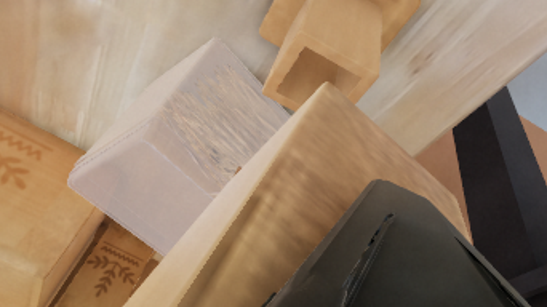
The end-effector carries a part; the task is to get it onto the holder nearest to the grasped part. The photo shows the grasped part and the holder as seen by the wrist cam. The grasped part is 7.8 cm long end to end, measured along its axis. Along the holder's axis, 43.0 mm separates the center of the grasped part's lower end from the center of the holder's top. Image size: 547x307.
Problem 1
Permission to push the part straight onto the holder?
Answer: Not yet. Swing the part's back end 5° right and 22° to the far side, pivoting on its leading end. Roll it 8° counterclockwise, as seen from its back end. Shift the part 10.9 mm left and 0.6 mm to the near side. Then guide it straight on.

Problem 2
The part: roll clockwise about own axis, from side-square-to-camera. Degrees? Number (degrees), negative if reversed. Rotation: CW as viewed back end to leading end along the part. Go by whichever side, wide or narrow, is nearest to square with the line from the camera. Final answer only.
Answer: 29

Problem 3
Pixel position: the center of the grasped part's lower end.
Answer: (333, 191)

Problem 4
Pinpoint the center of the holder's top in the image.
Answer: (316, 85)

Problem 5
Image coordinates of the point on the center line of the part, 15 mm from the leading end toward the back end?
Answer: (324, 224)

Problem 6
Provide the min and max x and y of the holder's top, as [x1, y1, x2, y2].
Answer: [259, 28, 381, 133]

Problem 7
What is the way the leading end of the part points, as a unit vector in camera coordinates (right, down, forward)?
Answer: [0.23, -0.24, 0.94]

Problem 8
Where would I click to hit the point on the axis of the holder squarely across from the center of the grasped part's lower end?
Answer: (292, 180)

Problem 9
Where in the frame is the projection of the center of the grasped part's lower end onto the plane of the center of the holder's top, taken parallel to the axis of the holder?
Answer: (347, 93)
